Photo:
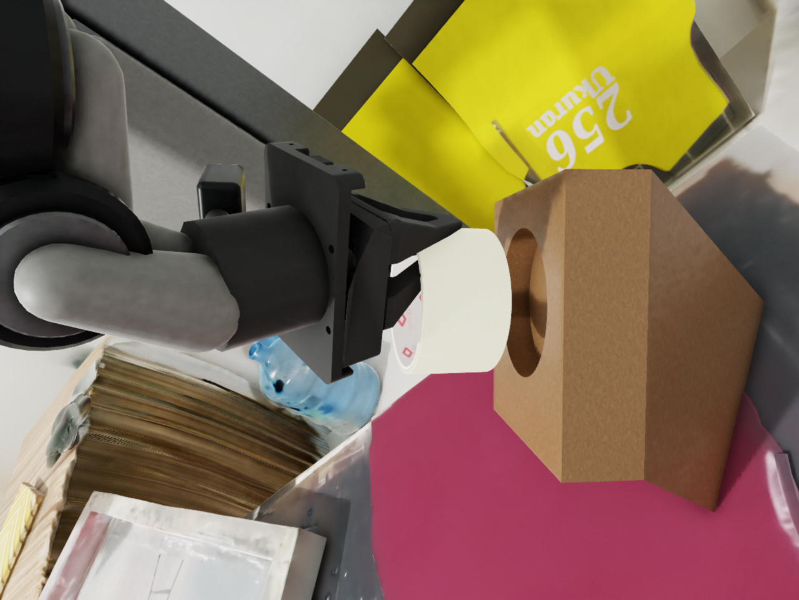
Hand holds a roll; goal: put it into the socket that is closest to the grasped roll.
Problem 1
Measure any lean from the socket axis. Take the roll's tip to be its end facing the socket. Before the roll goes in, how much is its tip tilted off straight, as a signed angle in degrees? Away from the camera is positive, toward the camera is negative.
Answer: +9°
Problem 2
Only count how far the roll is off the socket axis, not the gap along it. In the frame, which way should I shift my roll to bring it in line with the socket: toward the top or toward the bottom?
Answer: bottom
